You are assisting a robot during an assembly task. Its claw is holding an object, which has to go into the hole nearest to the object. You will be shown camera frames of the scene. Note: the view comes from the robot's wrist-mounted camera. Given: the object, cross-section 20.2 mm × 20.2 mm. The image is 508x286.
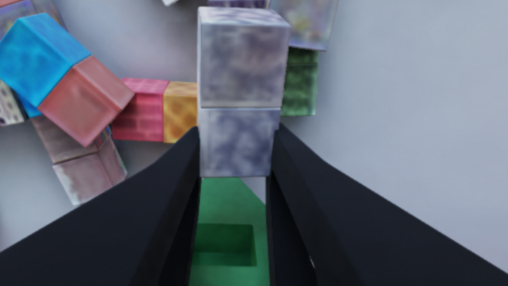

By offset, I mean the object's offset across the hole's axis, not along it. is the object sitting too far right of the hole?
yes
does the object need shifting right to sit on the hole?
no
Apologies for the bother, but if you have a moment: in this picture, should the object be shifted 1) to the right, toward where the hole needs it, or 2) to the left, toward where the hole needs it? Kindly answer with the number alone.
2
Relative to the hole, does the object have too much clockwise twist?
No.
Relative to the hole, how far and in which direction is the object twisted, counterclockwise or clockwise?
It's twisted 6° counterclockwise.
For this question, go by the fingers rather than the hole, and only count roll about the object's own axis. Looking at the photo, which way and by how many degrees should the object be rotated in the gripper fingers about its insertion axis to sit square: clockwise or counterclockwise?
clockwise, 7°
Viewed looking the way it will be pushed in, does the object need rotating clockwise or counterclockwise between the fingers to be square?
clockwise
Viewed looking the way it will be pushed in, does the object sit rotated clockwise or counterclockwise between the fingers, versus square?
counterclockwise
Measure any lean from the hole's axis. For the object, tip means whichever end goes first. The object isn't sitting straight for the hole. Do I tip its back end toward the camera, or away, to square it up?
Away
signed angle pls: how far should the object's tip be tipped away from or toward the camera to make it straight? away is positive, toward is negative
-5°
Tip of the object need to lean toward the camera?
Yes
